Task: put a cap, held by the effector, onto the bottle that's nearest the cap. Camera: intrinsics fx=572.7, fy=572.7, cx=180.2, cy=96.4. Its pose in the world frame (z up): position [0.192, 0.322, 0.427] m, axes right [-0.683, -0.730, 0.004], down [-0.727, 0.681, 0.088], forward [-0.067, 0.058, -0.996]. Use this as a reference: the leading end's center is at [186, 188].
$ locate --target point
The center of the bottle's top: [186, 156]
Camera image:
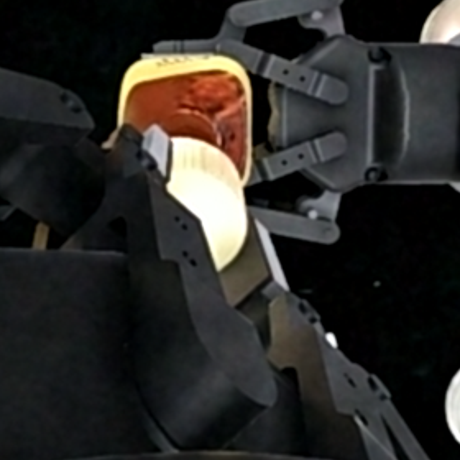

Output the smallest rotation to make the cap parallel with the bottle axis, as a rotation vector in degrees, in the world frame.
[6, 4, 0]
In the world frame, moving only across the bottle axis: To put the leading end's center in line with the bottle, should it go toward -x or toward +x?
+x
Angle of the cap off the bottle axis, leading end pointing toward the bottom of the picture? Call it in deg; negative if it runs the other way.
-6.8
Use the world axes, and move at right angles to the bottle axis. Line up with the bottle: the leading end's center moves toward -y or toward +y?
-y
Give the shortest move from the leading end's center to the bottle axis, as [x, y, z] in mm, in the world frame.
[2.7, -3.0, 0.0]
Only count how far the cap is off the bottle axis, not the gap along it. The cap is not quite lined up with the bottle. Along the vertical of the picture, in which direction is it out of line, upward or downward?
Downward
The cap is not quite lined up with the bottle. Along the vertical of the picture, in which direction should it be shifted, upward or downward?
Upward
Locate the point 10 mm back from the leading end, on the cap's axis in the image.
[186, 201]
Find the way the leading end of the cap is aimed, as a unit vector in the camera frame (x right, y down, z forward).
[0.02, -0.21, 0.98]
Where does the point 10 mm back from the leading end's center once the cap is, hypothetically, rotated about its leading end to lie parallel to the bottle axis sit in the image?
[187, 197]
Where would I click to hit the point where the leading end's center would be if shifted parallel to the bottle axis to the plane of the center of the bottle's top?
[185, 168]
